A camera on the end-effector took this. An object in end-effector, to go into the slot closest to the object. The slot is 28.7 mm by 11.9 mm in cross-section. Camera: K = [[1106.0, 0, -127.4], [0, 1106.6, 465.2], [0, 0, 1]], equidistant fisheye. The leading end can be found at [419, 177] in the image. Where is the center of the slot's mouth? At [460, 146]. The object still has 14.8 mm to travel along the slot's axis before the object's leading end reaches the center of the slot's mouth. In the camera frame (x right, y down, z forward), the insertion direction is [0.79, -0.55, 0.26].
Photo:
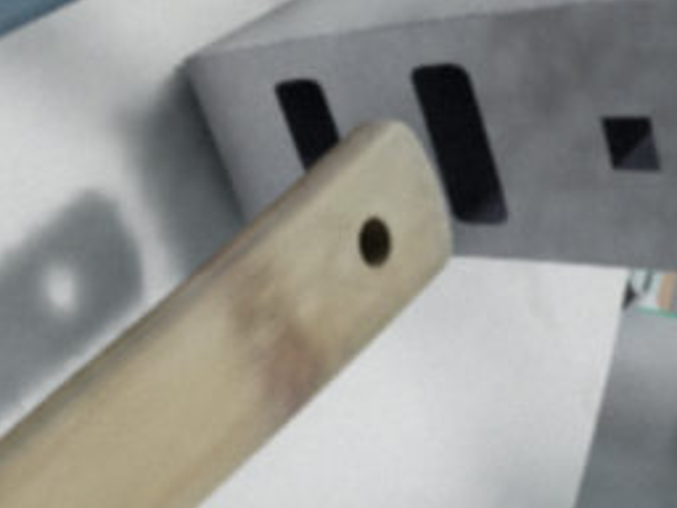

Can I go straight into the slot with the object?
No. Swing the object's rear end 3° up in the image and 2° towards the camera, pivoting on its leading end. Shift the object 1.6 mm away from the camera. Then push it straight in.

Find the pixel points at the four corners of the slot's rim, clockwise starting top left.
[407, 67], [464, 61], [511, 225], [455, 223]

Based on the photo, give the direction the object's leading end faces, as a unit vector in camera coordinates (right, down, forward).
[0.76, -0.61, 0.23]

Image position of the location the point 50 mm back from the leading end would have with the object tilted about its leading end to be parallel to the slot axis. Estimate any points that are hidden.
[214, 337]

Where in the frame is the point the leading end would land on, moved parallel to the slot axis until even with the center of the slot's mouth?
[465, 140]

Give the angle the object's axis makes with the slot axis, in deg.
4°
